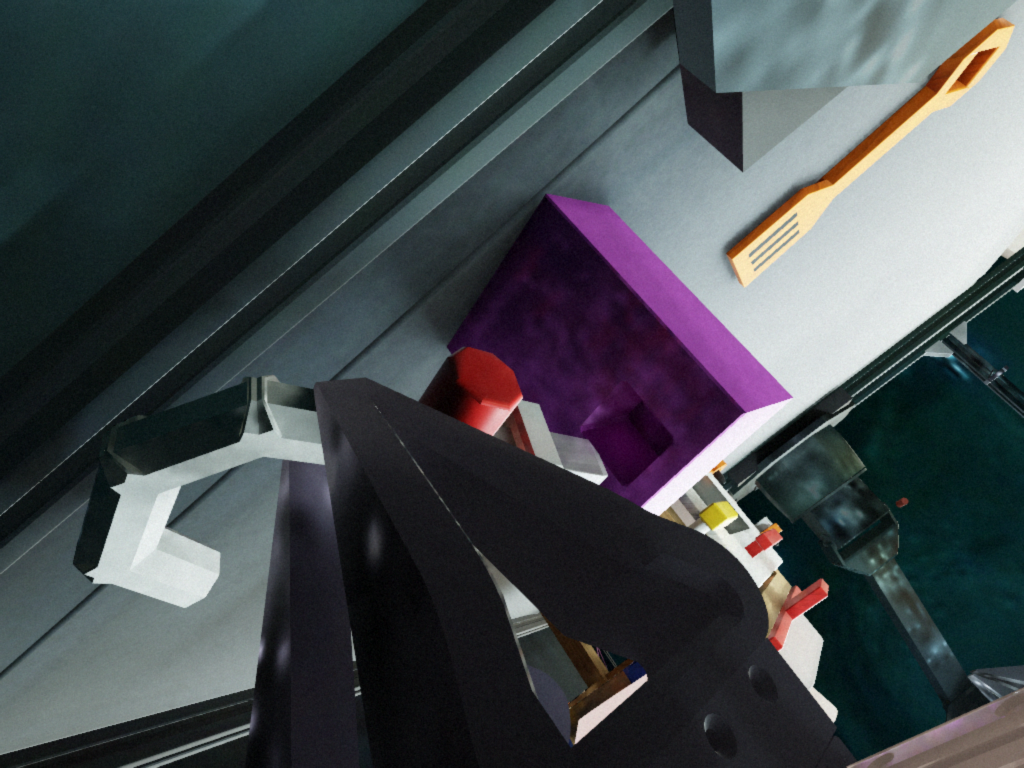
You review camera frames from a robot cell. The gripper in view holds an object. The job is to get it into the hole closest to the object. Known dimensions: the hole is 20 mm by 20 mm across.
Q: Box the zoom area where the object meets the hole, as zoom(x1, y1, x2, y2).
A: zoom(510, 270, 810, 570)
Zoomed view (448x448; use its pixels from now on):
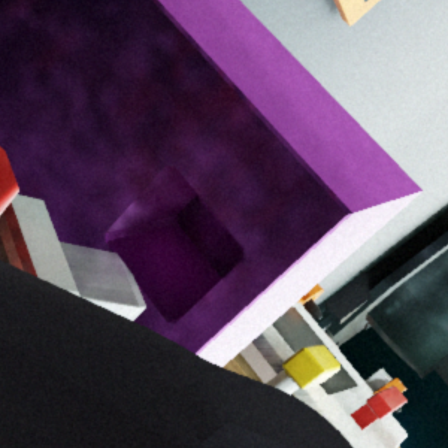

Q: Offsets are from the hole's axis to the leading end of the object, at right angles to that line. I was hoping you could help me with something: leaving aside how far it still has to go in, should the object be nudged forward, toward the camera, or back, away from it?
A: back

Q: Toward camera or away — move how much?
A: 3.1 mm away from the camera.

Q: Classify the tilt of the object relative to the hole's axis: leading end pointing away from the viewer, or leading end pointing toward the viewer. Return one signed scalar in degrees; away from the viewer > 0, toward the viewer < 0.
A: -9

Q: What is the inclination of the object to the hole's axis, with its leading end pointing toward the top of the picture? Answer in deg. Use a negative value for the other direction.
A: -21

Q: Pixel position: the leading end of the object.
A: (128, 302)

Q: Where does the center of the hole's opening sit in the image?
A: (170, 245)

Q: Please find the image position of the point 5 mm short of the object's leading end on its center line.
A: (102, 298)

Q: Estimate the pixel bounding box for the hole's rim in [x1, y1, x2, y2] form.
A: [101, 160, 247, 327]

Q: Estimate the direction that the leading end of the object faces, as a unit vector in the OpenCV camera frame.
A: [0.82, 0.20, 0.53]

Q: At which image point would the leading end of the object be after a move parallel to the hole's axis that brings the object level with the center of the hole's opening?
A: (198, 278)

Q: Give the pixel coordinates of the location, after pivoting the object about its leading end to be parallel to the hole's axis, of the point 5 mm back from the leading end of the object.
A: (108, 309)
